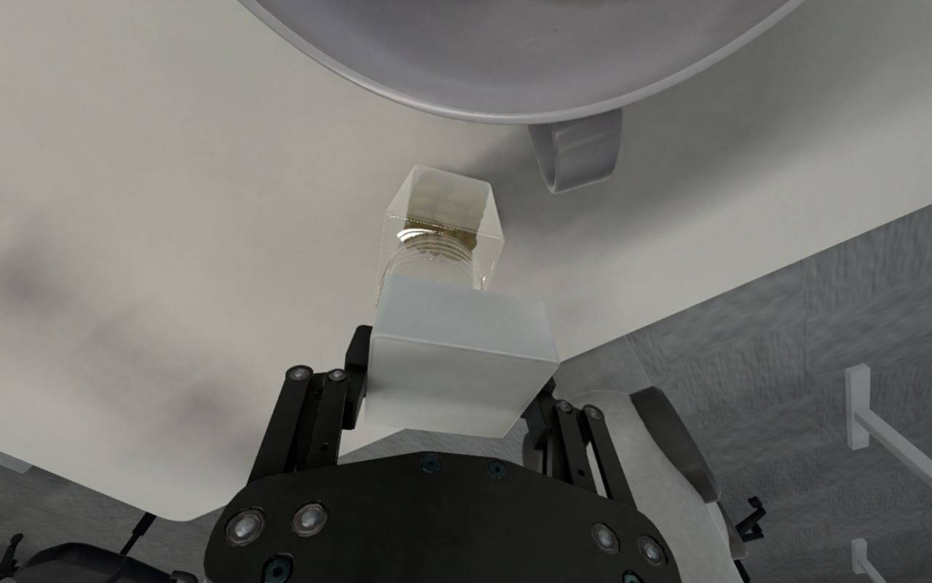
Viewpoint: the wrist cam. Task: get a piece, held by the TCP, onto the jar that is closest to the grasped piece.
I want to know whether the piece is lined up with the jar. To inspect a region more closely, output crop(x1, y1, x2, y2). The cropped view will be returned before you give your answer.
crop(320, 170, 610, 460)
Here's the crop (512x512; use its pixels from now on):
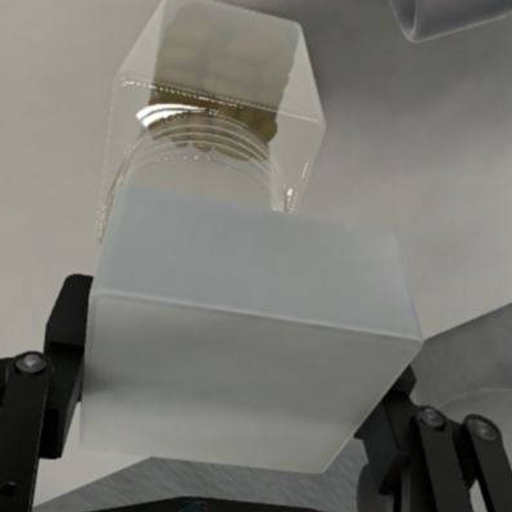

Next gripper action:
Tilt the piece's rear end 11° toward the viewer, pivoting on its leading end. Shift the piece 10.7 mm to the left and 2.5 mm toward the viewer. Then guide it straight on.

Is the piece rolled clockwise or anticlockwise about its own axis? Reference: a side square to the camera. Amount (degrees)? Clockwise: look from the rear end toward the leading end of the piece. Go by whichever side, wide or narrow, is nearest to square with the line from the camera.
11° clockwise
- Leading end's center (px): (234,297)
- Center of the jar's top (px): (195,236)
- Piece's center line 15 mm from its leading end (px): (232,354)
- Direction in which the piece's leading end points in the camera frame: [0.00, -0.69, 0.72]
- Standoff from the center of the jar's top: 18.8 mm
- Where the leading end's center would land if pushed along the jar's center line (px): (237,248)
